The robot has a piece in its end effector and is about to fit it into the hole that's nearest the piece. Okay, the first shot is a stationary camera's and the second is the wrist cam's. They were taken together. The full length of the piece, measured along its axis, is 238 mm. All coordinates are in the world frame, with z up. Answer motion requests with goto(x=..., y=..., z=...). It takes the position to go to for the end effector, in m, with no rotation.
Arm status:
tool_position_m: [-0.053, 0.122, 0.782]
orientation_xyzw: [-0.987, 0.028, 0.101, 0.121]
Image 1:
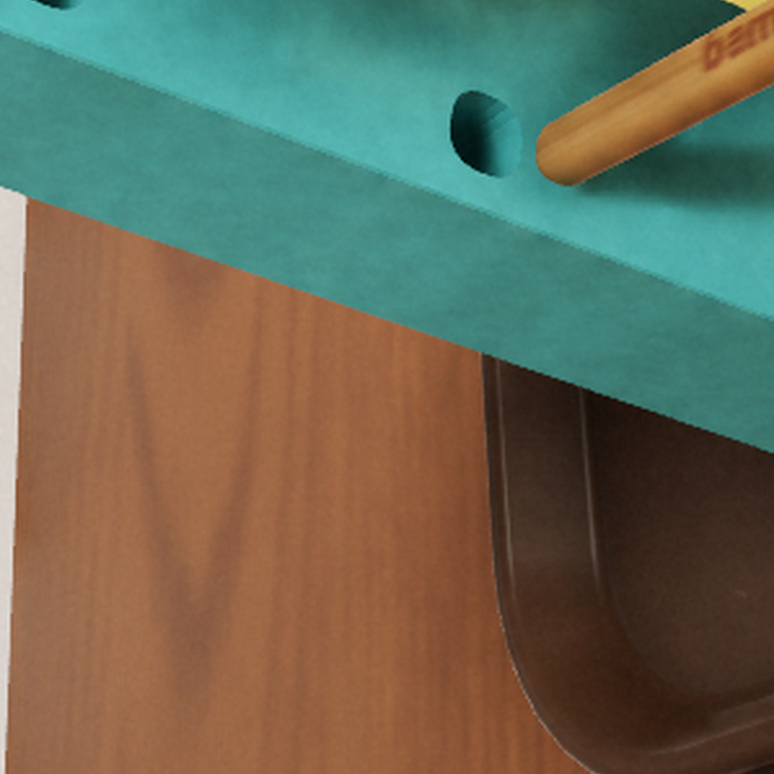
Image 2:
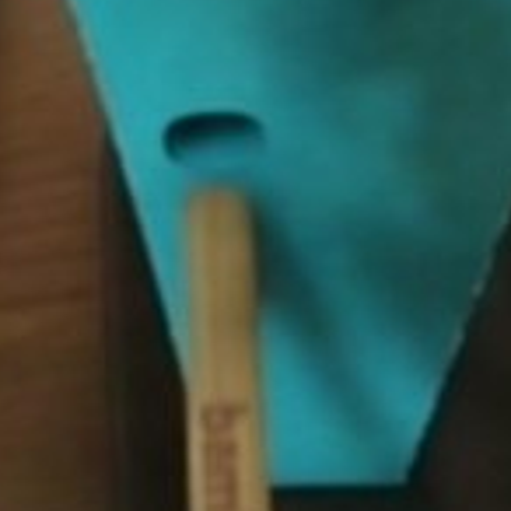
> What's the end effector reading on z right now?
0.782
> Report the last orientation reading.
[-0.987, 0.028, 0.101, 0.121]
